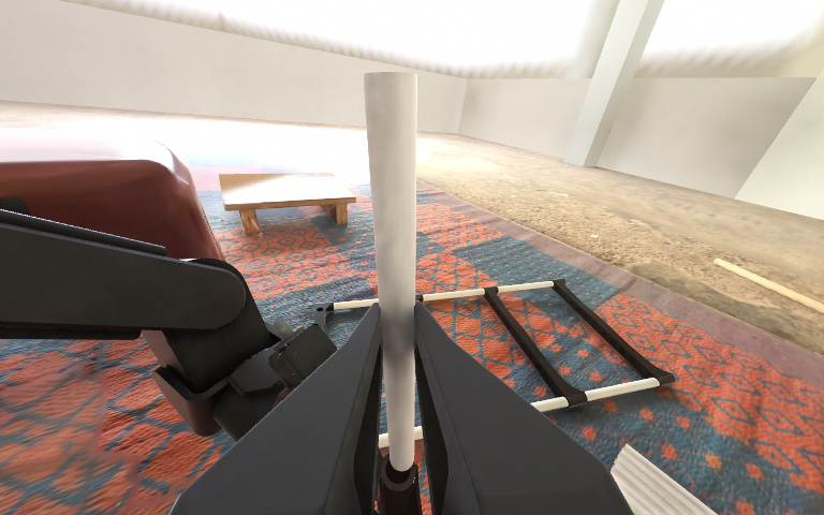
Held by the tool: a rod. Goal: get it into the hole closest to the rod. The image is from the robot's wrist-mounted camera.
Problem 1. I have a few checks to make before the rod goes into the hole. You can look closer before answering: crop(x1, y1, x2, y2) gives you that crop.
crop(330, 390, 450, 510)
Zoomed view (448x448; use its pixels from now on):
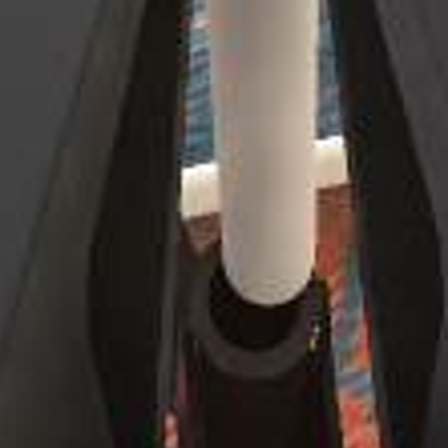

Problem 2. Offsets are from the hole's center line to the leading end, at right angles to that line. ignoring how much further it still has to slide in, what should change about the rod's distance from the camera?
make it closer

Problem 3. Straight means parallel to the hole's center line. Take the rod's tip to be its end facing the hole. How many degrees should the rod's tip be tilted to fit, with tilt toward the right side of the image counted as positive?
-6.3°

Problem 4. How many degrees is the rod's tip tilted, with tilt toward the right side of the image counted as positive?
6.3°
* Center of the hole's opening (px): x=254, y=296
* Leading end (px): x=269, y=253
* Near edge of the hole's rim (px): x=244, y=351
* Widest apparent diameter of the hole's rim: 108 px
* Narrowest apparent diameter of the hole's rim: 93 px
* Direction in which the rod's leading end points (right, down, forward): [0.00, 0.88, 0.48]
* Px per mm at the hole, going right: 7.0
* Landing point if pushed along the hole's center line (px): x=267, y=263
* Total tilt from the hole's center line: 6.3°
